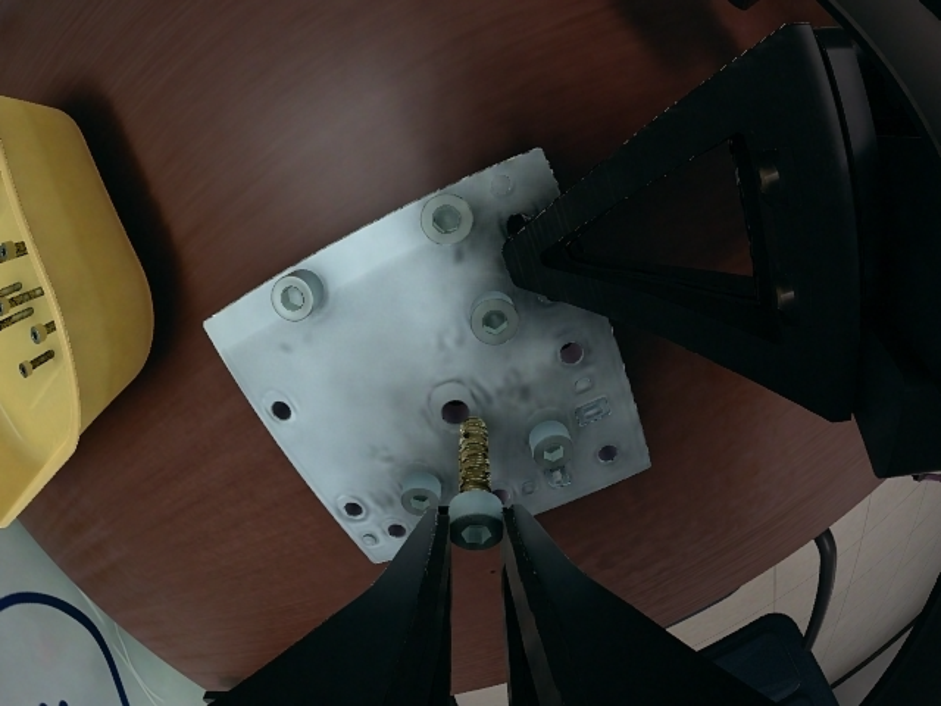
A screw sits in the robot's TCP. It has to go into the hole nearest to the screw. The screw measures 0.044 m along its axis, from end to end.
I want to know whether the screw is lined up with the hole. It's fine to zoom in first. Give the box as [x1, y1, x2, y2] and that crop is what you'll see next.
[410, 330, 560, 480]
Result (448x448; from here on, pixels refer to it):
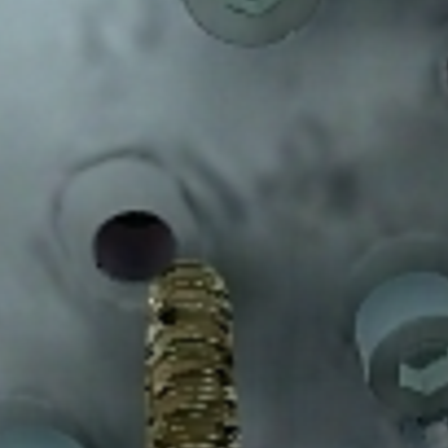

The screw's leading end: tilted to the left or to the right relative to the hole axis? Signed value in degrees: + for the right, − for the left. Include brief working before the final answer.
Leading end at (189, 284)
20 mm back along its center line: (193, 409)
If it were straight, that would be at (195, 403)
The difference has a component of 2.2 px to the left
At about 11.63 px/mm, that's 2.2 / 11.63 = 0.2 mm
Its tail end leans asin(0.2 / 20) = 1° that way, so its leading end points to the right
So: 1

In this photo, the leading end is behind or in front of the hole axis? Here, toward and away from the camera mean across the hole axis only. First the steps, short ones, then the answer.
Leading end at (189, 284), hole at (135, 248)
Gap along the axis ≈ 1.6 mm
Pushed straight in, it lands at (189, 276)
Its miss has a component of 28.4 px away from the viewer
Scale that way ≈ 8.62 px/mm
Offset = 28.4 / 8.62 = 3.3 mm
So: Behind

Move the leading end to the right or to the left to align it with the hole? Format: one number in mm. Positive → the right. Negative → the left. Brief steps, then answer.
Leading end at (189, 284), hole at (135, 248)
Gap along the axis ≈ 1.6 mm
Pushed straight in, it lands at (189, 276)
Its miss has a component of 54.0 px to the right
Scale that way ≈ 10.0 px/mm
Offset = 54.0 / 10.0 = 5.4 mm
So: -5.4

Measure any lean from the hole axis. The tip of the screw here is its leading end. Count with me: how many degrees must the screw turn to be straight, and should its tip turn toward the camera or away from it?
2 degrees, away from the camera.

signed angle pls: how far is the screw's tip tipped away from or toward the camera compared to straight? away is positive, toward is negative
-2°

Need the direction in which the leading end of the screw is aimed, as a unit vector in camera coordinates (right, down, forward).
[-0.01, -0.40, 0.92]
